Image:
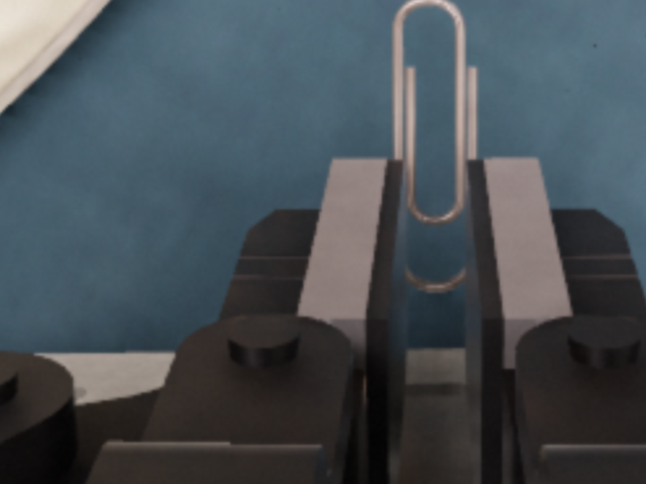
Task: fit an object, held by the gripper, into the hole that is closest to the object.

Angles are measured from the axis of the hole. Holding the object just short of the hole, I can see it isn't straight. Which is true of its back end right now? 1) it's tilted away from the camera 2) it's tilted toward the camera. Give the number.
1
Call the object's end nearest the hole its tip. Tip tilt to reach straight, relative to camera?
8° away from the camera.
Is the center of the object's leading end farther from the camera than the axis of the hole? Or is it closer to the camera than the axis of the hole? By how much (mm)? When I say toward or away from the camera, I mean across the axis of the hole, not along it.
2 mm farther
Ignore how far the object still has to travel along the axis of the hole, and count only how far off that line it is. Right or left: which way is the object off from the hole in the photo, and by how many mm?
Right, 2 mm
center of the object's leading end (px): (435, 292)
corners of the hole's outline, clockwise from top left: (371, 384), (467, 382), (468, 395), (370, 397)
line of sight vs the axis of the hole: 60°
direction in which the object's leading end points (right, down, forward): [0.01, 0.99, 0.14]
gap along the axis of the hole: 9 mm
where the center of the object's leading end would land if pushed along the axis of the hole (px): (436, 381)
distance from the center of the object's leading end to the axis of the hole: 2 mm
